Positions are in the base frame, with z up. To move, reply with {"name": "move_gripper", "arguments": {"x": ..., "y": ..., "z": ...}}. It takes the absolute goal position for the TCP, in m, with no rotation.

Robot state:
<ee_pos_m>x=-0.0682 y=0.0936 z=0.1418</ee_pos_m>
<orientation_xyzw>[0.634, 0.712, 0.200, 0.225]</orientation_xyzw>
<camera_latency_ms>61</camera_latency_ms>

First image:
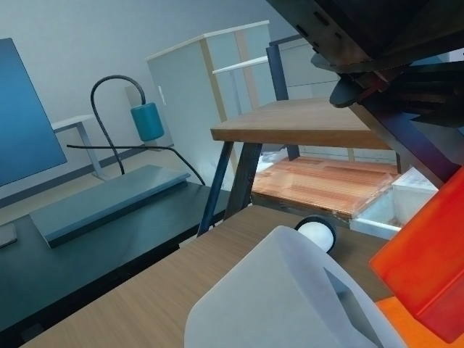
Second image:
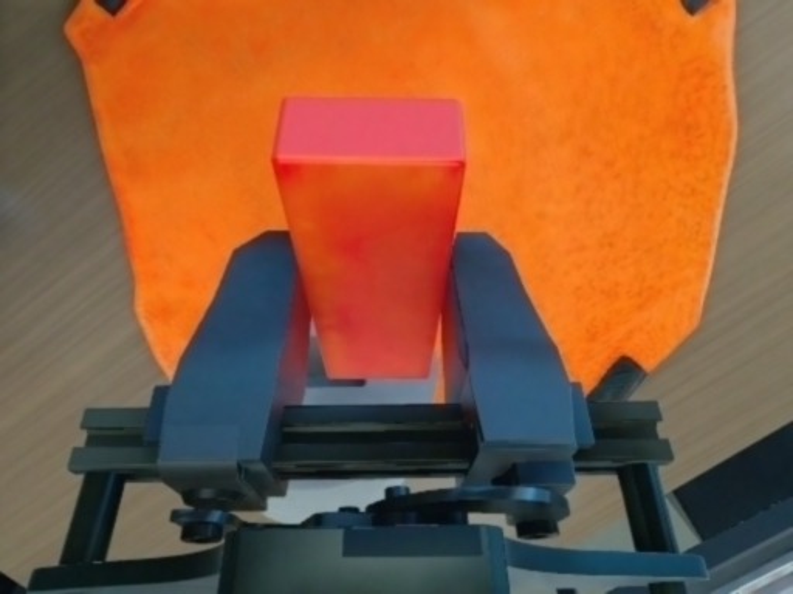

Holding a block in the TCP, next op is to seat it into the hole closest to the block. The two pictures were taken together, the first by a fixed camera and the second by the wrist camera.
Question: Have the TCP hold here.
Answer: {"name": "move_gripper", "arguments": {"x": -0.0682, "y": 0.0936, "z": 0.1418}}
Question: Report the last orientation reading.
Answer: [0.634, 0.712, 0.200, 0.225]
